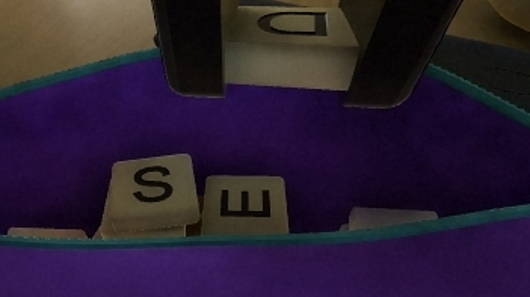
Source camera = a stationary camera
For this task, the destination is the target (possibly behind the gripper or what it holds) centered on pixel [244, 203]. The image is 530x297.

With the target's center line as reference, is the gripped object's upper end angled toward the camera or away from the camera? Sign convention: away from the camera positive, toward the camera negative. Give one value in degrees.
9
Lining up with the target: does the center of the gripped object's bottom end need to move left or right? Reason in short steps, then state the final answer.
Leading end at [285, 61], target at [244, 203]
Gap along the axis ≈ 34.0 mm
Pushed straight on, it lands at [263, 216]
Its miss has a component of 20.2 px right
Scale that way ≈ 4.55 px/mm
Offset = 20.2 / 4.55 = 4.4 mm
Answer: Left
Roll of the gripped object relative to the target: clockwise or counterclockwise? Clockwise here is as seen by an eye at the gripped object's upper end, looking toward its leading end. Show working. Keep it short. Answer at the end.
Across its leading end, its midline runs from [219, 58] to [356, 65]
Matched to the target, that would run from [218, 61] to [354, 61]
So it's rolled about 8° clockwise
Answer: Clockwise
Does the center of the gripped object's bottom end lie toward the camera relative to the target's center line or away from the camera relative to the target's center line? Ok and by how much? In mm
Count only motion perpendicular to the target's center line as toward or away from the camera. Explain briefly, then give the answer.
Leading end at [285, 61], target at [244, 203]
Gap along the axis ≈ 34.0 mm
Pushed straight on, it lands at [263, 216]
Its miss has a component of 11.2 px toward the camera
Scale that way ≈ 3.42 px/mm
Offset = 11.2 / 3.42 = 3.3 mm
Answer: Toward, 3.3 mm
